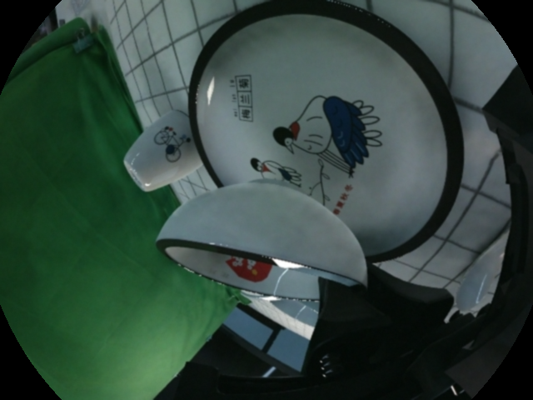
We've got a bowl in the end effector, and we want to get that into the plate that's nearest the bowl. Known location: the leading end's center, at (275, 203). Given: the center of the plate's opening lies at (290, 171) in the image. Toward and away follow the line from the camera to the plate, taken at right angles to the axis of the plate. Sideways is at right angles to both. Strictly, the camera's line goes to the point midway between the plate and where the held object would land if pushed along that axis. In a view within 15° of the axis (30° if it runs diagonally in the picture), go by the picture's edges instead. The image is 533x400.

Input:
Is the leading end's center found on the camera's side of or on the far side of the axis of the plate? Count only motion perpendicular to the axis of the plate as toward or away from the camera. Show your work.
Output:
Leading end at (275, 203), plate at (290, 171)
Gap along the axis ≈ 13.3 mm
Pushed straight in, it lands at (285, 190)
Its miss has a component of 17.5 px away from the camera
Scale that way ≈ 1.01 px/mm
Offset = 17.5 / 1.01 = 17.3 mm
Answer: Far side

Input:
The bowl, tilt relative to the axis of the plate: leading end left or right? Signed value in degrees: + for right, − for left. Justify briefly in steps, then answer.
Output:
Leading end at (275, 203)
50 mm back along its center line: (257, 279)
If it were straight, that would be at (225, 263)
The difference has a component of 34.6 px right
At about 1.86 px/mm, that's 34.6 / 1.86 = 18.6 mm
Its tail end leans asin(18.6 / 50) = 22° that way, so its leading end points left
Answer: -22
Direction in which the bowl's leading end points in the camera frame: [0.22, -0.82, 0.53]
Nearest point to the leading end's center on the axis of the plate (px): (279, 183)
